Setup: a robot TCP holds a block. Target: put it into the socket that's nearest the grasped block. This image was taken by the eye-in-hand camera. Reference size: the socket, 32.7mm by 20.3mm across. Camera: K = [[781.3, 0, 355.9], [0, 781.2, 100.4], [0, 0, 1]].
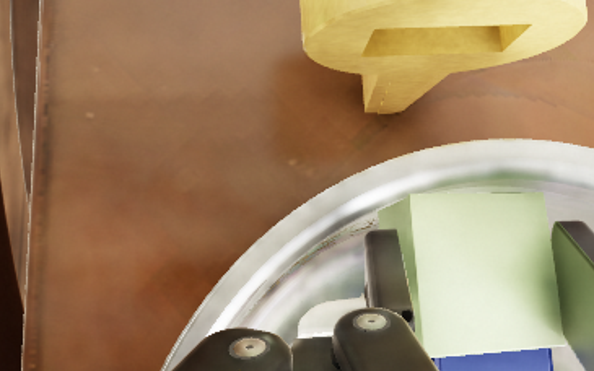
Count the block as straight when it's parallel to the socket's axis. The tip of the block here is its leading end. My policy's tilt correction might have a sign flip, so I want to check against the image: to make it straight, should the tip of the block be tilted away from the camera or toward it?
The tip should be tilted toward the camera.
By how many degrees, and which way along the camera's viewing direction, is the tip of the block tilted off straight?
4° away from the camera
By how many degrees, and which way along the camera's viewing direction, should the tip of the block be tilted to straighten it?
4° toward the camera
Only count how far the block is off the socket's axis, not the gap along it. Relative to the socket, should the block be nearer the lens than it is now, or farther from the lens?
Nearer
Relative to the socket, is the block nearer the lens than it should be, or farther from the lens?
Farther
